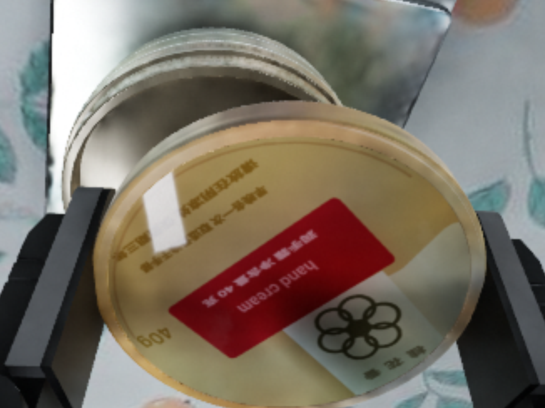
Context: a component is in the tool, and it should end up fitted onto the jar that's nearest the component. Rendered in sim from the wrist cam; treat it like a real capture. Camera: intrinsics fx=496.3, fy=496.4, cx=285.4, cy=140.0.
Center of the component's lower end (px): [289, 268]
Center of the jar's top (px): [217, 203]
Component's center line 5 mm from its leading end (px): [290, 286]
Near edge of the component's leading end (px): [286, 100]
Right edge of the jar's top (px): [364, 191]
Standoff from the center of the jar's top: 23.4 mm
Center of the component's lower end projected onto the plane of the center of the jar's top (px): [278, 197]
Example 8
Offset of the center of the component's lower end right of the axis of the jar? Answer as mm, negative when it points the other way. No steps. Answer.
14.7
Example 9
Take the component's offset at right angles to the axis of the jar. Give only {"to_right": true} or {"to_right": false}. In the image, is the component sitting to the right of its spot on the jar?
{"to_right": true}
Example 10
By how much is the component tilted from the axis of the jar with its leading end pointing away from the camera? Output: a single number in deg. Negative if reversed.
4
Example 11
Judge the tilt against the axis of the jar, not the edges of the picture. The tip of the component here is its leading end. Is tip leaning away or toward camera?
away
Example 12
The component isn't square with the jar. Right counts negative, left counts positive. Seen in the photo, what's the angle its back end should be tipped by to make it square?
-5°
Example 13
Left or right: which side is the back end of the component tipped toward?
Left
